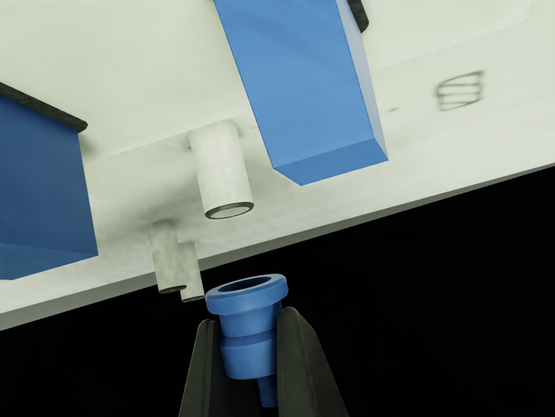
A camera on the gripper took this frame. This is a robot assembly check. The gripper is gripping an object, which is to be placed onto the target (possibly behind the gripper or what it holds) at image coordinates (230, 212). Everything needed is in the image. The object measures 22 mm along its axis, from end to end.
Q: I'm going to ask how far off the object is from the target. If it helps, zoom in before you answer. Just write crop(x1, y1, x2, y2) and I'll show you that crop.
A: crop(110, 137, 390, 417)
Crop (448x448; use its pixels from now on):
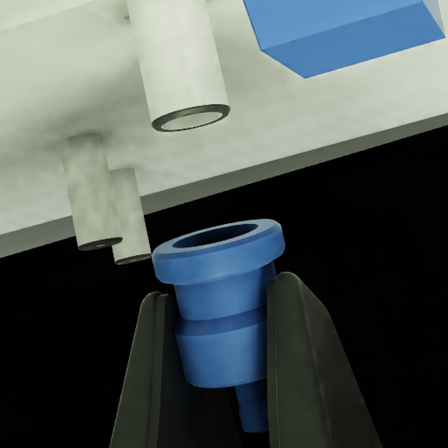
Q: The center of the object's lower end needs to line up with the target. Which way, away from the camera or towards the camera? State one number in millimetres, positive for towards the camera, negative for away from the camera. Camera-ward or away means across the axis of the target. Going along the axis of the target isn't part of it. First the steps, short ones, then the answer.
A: Leading end at [215, 235], target at [191, 121]
Gap along the axis ≈ 11.3 mm
Pushed straight on, it lands at [194, 137]
Its miss has a component of 15.8 px away from the camera
Scale that way ≈ 1.85 px/mm
Offset = 15.8 / 1.85 = 8.5 mm
Answer: 8.5
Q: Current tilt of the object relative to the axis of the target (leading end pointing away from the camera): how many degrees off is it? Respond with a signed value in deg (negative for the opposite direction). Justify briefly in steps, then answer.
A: If it were straight, the object would be seen about 84° from end-on
It's seen about 99° from end-on
Its rear end leans 99 - 84 = 15° away from the camera, so its leading end points towards the camera
Answer: -15
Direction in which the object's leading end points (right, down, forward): [-0.22, -0.97, -0.06]
